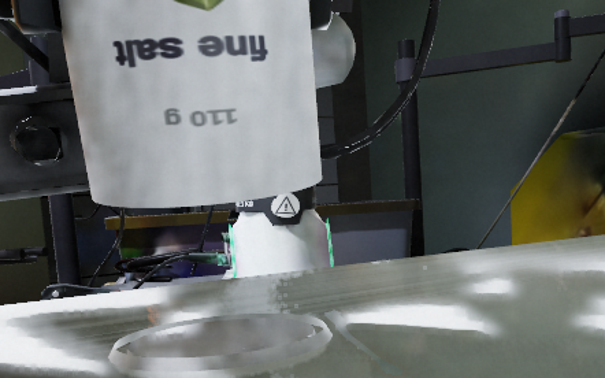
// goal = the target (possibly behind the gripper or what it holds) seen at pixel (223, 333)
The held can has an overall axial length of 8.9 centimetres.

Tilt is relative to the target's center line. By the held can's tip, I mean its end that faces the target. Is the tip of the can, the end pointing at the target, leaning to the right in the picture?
Yes

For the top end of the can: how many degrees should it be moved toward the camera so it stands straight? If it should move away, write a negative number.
-10°

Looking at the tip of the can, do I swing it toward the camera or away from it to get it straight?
Toward

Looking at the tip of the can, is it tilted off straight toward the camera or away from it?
Away
